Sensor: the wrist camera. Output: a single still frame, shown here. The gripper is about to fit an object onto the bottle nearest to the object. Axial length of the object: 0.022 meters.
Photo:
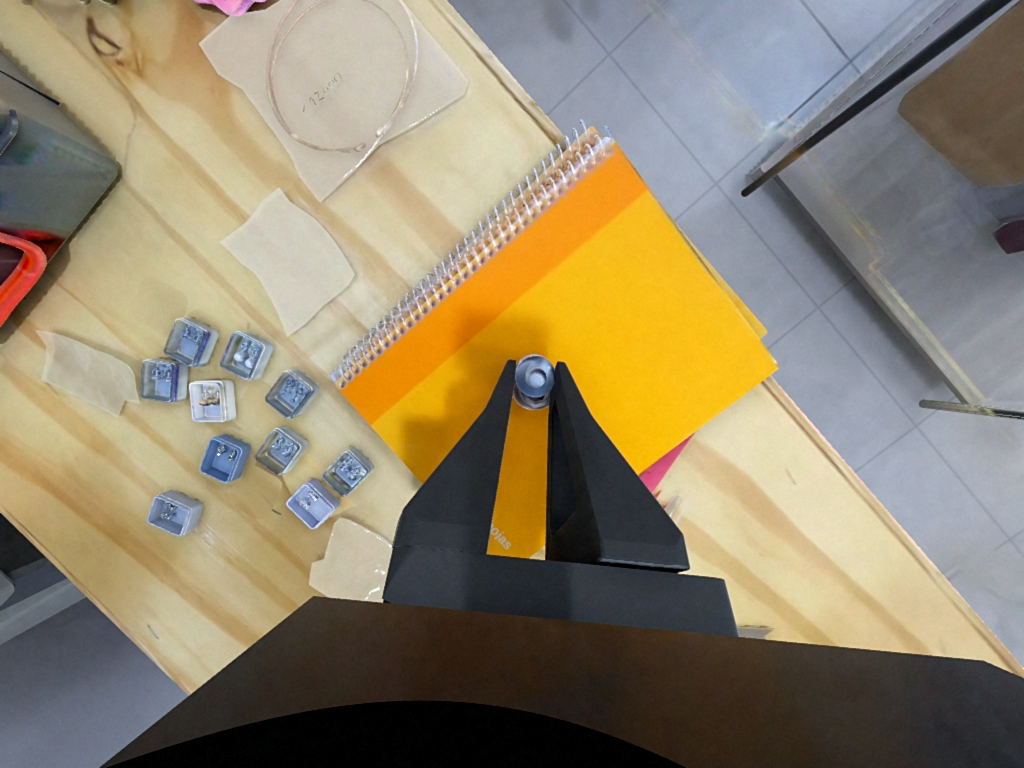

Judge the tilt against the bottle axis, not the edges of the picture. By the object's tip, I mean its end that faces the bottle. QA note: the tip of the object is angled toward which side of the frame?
Left

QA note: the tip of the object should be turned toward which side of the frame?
Right

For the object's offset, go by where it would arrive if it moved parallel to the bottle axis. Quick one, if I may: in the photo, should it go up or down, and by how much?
Down, 7.6 mm

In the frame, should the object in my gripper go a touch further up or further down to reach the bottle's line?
down

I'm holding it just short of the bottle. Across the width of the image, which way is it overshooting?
To the left.

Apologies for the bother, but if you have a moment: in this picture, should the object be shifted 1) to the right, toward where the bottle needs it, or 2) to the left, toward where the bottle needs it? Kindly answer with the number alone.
1
